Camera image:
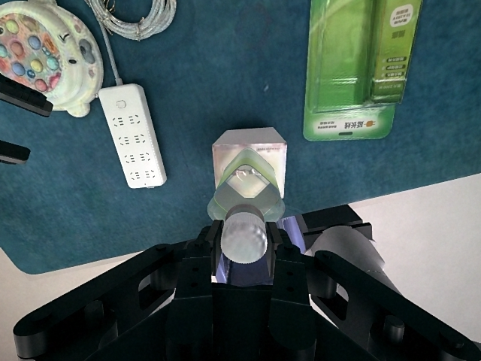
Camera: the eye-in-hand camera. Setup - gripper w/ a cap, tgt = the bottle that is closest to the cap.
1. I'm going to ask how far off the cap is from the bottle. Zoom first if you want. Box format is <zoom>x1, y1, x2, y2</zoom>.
<zoom>200, 180, 300, 280</zoom>
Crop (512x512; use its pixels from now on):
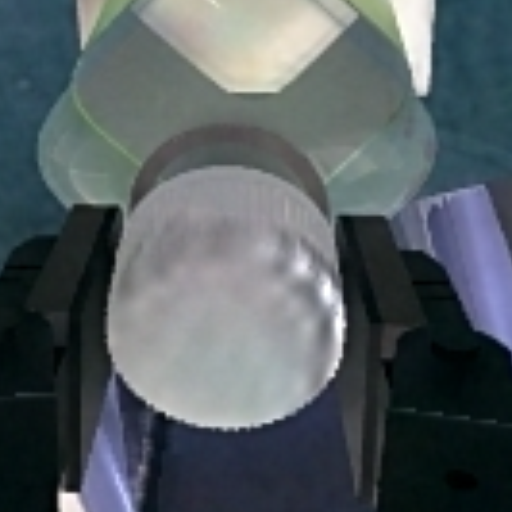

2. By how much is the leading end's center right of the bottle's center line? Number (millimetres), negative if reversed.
0.4
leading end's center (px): (227, 260)
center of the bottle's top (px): (228, 217)
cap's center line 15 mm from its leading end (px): (224, 326)
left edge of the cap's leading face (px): (119, 252)
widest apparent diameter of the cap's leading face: 218 px
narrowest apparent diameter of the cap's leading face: 183 px
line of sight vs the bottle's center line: 31.1°
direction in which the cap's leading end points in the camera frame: [0.04, -0.36, 0.93]
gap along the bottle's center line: 12.7 mm
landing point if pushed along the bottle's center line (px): (231, 215)
